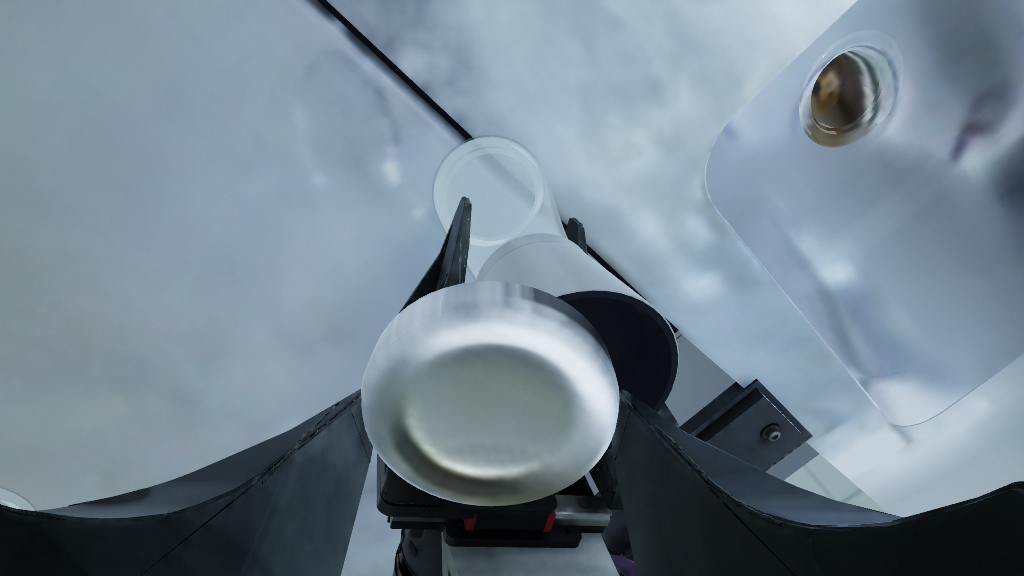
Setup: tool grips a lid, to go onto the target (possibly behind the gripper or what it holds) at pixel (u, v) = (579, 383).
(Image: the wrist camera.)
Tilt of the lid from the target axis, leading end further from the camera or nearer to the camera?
Further

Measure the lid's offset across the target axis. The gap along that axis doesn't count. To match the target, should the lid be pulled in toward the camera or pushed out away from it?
Pushed out

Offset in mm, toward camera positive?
15 mm

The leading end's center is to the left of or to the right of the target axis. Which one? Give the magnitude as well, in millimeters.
23 mm left

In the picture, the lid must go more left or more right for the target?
More right

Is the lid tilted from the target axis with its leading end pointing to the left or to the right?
Right

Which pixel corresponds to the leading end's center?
[491, 388]

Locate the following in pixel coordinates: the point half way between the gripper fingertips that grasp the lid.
[491, 384]

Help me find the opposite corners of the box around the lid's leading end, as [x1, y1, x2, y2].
[368, 281, 613, 475]

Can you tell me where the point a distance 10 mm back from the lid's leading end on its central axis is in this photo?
[490, 414]

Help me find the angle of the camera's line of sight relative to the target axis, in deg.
42.0

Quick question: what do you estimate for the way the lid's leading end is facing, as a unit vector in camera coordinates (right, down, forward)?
[0.00, -0.48, 0.88]

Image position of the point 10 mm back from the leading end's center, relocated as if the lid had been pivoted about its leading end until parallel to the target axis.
[497, 413]

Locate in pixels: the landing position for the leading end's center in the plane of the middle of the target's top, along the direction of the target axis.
[487, 372]

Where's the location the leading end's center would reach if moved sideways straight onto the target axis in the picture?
[586, 398]
